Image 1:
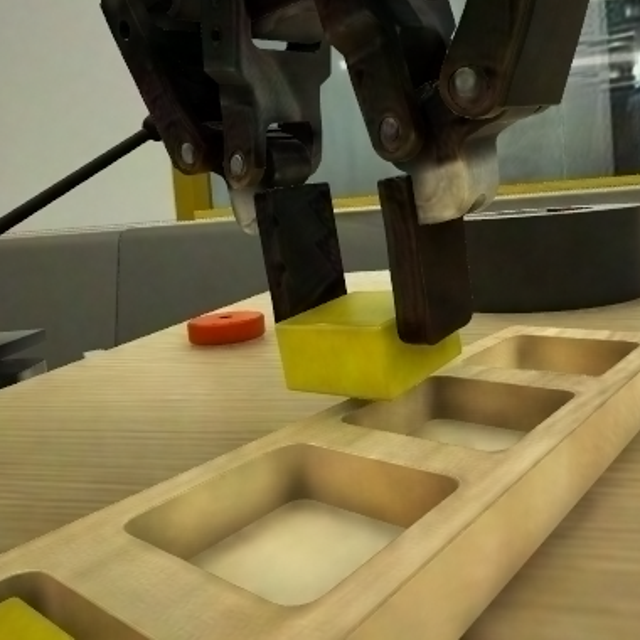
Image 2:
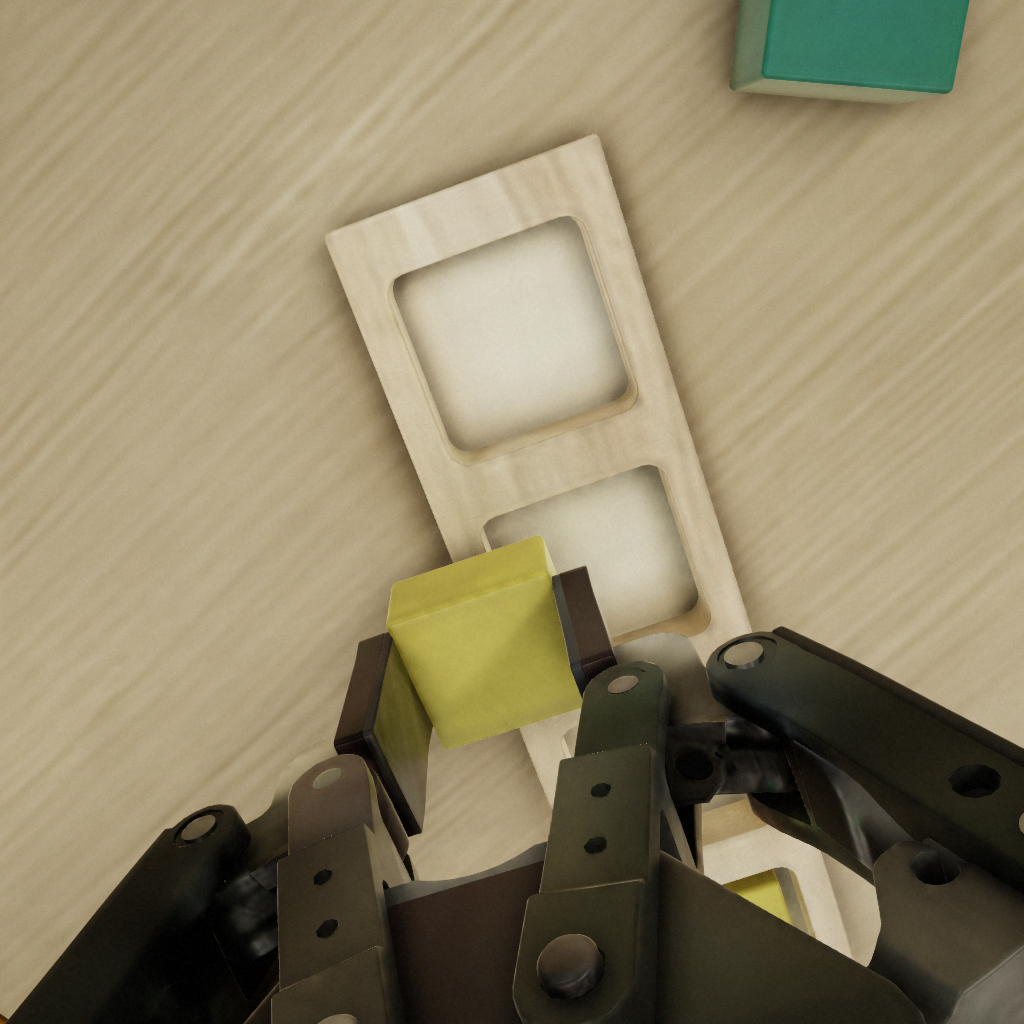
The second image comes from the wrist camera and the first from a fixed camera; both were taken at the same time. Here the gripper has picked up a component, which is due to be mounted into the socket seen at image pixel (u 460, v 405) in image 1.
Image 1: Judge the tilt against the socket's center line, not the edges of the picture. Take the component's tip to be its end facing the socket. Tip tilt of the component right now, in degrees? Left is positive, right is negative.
-5°
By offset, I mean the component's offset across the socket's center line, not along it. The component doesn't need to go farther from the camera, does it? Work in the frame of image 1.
No, it doesn't.
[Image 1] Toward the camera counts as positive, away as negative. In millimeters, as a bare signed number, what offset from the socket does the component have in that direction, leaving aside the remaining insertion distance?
-13.8
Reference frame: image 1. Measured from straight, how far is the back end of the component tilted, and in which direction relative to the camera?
4°, toward the camera
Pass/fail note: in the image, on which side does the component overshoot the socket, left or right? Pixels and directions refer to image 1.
Left
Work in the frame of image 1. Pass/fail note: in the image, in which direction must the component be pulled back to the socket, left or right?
Right
